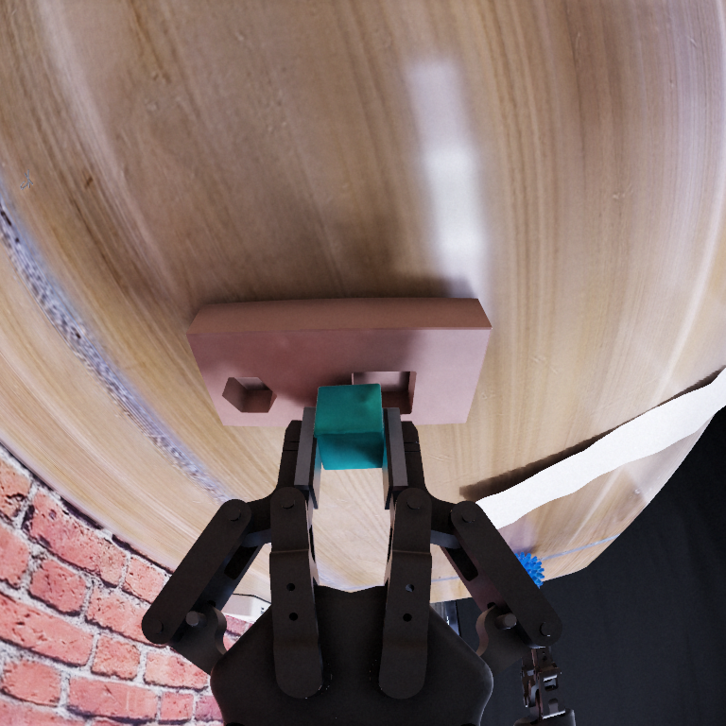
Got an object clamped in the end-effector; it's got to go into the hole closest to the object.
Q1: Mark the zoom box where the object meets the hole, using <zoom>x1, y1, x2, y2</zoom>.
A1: <zoom>210, 280, 450, 520</zoom>
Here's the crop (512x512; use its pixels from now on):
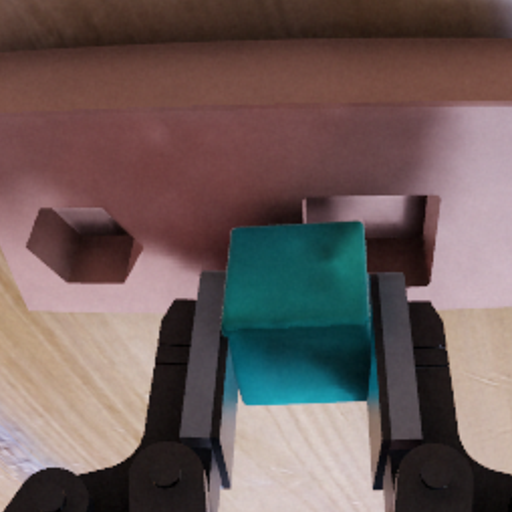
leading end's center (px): x=302, y=266
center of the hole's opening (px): x=370, y=245
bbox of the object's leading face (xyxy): [229, 216, 368, 309]
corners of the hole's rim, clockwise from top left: x=302, y=197, x=441, y=194, x=429, y=286, x=306, y=289
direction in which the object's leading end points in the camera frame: [-0.01, -0.66, 0.75]
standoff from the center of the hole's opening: 4 mm
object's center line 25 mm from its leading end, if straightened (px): x=301, y=366
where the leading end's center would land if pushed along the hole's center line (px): x=303, y=252
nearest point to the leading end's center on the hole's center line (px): x=371, y=259
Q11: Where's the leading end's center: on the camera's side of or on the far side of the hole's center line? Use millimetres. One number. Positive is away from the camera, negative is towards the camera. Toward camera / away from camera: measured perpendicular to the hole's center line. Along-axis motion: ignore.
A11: 2
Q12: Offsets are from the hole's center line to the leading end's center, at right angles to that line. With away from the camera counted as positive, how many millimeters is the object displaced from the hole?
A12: 2 mm
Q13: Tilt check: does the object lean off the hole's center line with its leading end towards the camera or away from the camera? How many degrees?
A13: 0°
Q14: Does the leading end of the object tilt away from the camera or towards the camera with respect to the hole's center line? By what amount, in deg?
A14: 0°
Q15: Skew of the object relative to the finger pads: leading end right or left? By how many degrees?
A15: 0°
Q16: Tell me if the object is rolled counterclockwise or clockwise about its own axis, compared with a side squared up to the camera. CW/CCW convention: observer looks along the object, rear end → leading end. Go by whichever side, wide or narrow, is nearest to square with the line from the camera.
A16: counterclockwise
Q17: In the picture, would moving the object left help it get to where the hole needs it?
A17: No
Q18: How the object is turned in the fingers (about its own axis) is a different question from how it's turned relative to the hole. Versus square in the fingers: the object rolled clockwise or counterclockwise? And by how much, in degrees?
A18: counterclockwise, 5°
